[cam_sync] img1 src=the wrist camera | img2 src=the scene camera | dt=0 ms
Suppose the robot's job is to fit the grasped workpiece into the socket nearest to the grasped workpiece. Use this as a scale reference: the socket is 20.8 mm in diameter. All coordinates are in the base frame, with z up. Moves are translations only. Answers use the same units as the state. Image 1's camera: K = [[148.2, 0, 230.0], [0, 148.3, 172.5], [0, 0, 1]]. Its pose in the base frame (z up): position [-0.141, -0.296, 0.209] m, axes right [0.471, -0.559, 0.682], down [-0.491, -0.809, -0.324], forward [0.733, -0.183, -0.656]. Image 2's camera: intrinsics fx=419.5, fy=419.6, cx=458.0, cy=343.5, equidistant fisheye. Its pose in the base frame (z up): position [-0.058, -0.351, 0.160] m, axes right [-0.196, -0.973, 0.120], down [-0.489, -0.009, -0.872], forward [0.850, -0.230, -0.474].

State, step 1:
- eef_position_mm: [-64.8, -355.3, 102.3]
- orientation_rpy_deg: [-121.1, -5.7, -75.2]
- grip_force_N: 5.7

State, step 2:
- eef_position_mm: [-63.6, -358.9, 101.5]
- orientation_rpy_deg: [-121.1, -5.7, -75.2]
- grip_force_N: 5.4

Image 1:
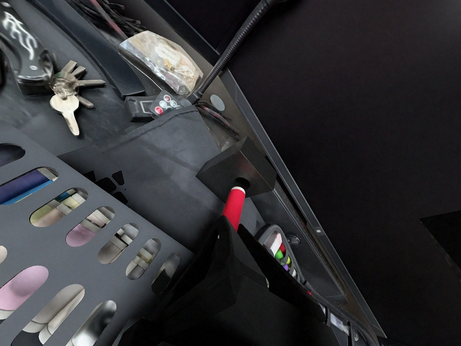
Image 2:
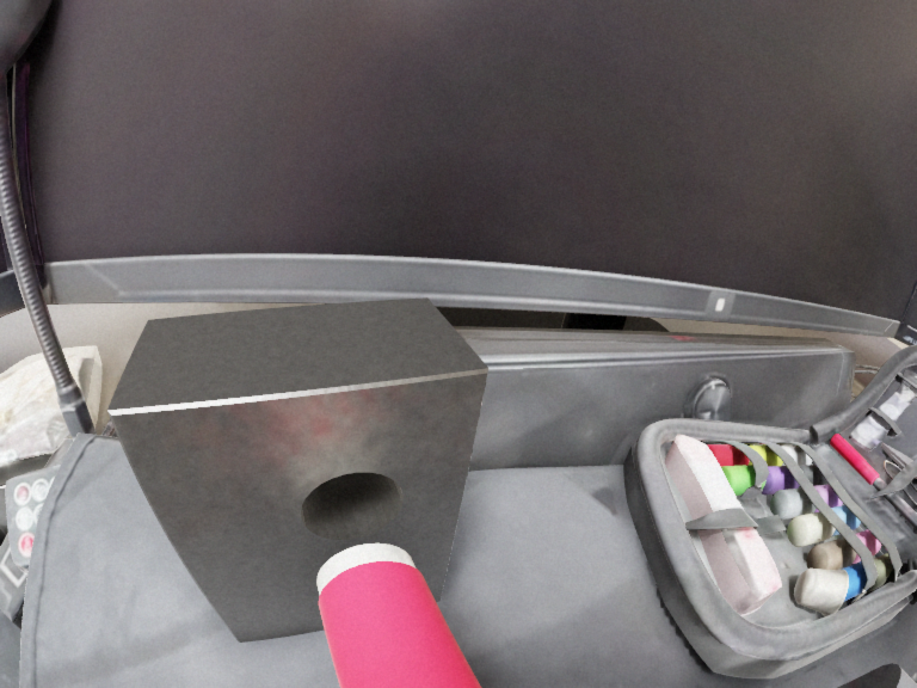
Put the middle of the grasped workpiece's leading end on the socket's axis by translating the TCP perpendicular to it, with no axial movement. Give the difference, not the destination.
[0.4, -1.7, -1.4]
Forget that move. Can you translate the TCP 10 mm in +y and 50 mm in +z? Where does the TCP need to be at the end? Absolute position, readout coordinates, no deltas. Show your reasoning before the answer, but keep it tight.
Now at [-63.6, -358.9, 101.5]
Move by [0.0, 10.0, 50.0]
x: -63.6 + 0.0 = -63.6
y: -358.9 + 10.0 = -348.9
z: 101.5 + 50.0 = 151.5
Answer: [-63.6, -348.9, 151.5]
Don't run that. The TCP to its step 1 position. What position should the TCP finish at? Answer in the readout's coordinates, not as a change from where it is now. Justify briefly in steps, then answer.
Now at [-63.6, -358.9, 101.5]
Move by [-1.2, 3.6, 0.8]
x: -63.6 - 1.2 = -64.8
y: -358.9 + 3.6 = -355.3
z: 101.5 + 0.8 = 102.3
Answer: [-64.8, -355.3, 102.3]
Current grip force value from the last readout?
5.4 N
